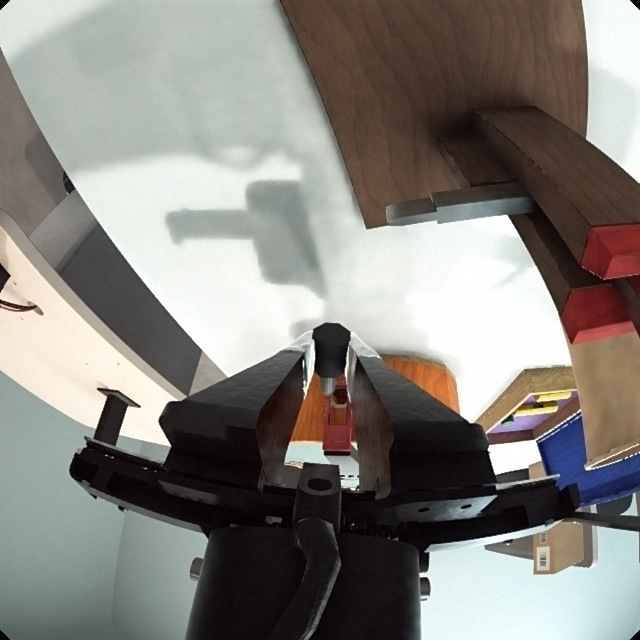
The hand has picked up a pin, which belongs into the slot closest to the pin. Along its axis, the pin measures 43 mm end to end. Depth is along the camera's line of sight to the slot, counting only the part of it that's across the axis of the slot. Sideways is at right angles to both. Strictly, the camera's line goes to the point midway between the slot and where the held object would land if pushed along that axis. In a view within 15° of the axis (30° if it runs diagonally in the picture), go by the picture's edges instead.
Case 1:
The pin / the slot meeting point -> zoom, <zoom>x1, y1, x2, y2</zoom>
<zoom>270, 360, 380, 470</zoom>
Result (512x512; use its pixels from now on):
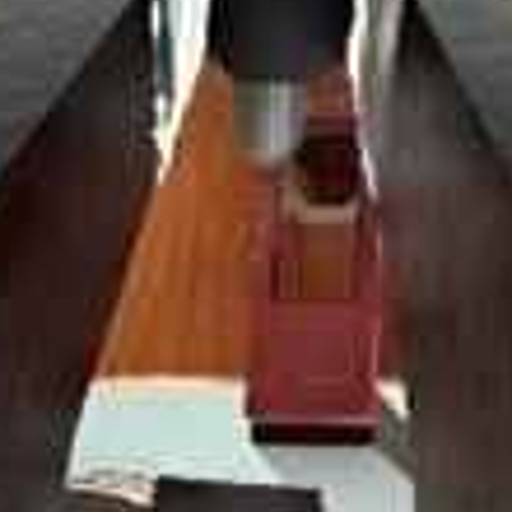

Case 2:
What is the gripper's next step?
Tilt the pin's tail end 19° to the left and 3° toward the viewer, pivoting on its leading end. Move the pin 2 mm to the right. Then guide it straight in.

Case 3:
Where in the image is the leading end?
x=265, y=149

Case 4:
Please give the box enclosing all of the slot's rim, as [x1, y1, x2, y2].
[274, 123, 362, 300]

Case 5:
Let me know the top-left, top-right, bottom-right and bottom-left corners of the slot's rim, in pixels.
x=287, y=126, x=362, y=123, x=354, y=299, x=274, y=300

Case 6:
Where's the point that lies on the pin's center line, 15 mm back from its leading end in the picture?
x=272, y=66

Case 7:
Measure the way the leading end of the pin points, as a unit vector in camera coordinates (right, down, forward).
[-0.03, 0.76, 0.64]

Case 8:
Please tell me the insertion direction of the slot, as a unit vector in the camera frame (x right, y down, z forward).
[0.25, 0.60, 0.76]

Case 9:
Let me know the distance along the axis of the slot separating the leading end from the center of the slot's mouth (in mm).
23

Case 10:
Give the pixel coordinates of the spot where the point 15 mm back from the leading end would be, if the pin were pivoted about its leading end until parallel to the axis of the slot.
x=232, y=91

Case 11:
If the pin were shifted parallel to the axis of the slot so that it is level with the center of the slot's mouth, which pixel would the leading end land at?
x=307, y=221

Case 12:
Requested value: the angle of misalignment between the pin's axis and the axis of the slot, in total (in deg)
20
